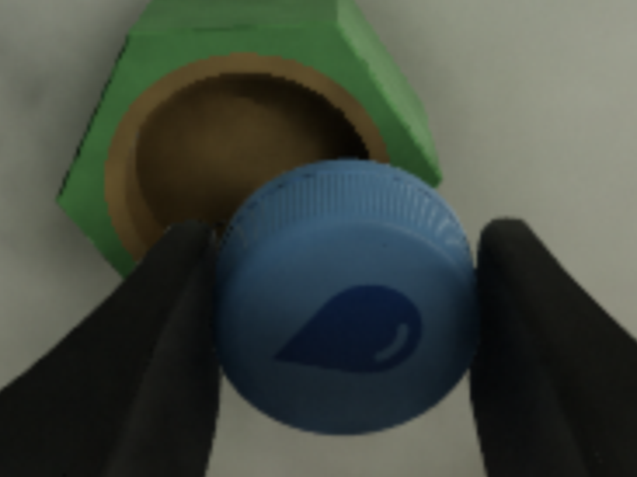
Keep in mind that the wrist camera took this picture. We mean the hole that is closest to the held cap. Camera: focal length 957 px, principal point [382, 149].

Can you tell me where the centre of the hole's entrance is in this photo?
[250, 191]
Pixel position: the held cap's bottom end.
[344, 272]
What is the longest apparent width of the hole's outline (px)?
250 px
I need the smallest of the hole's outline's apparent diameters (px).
224 px
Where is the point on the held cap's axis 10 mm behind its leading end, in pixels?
[347, 319]
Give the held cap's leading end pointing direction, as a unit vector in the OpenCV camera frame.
[-0.06, -0.43, 0.90]
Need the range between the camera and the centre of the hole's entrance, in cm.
12.5 cm
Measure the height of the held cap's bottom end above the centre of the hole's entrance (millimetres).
9 mm
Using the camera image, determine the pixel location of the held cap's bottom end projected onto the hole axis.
[244, 222]
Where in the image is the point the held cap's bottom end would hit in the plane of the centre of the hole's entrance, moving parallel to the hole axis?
[343, 237]
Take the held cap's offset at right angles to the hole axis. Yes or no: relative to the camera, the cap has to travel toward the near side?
Yes
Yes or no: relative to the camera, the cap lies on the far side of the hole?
Yes
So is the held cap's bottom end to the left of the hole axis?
No
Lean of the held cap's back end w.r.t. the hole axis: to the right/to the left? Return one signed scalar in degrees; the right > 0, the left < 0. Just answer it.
+1
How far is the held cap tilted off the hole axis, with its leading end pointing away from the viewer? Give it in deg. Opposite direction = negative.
-3
